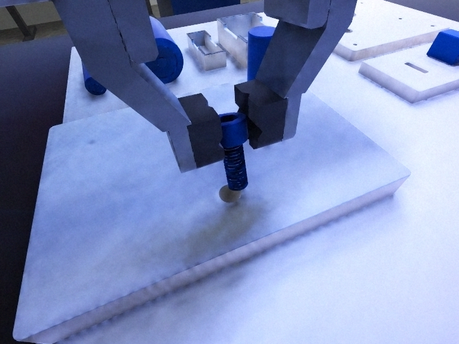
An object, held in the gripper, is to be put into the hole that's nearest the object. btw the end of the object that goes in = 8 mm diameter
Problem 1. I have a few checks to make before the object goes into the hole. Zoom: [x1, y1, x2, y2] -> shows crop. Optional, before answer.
[180, 100, 300, 220]
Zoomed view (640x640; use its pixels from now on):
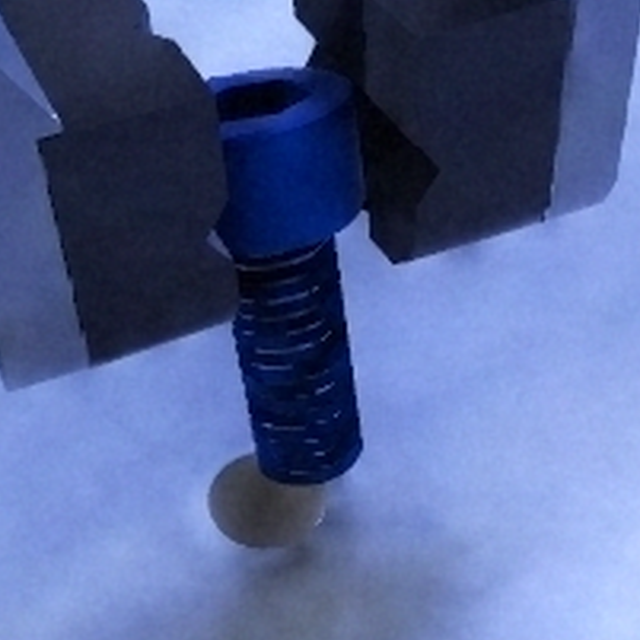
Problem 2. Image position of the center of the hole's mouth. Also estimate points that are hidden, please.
(266,497)
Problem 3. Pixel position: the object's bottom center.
(311,456)
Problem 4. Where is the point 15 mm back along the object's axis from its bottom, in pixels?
(282,281)
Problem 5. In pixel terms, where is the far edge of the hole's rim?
(265,451)
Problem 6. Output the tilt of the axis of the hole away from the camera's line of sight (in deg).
35.2
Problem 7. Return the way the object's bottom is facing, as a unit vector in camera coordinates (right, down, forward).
[0.15, 0.83, 0.53]
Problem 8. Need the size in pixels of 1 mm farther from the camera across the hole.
10.7
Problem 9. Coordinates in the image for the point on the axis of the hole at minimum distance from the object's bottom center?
(265,470)
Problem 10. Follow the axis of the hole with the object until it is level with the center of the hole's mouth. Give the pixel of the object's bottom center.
(311,484)
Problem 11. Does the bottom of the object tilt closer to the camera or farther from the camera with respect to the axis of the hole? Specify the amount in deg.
17.0° closer
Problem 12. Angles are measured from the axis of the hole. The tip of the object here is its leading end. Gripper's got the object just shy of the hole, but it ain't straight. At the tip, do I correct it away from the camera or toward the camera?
Away
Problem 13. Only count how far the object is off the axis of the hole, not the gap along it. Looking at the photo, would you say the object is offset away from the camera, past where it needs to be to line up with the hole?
Yes
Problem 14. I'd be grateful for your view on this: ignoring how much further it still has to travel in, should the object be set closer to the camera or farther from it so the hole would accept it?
closer
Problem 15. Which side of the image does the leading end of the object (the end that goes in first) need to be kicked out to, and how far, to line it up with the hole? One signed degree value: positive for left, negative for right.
6.1°
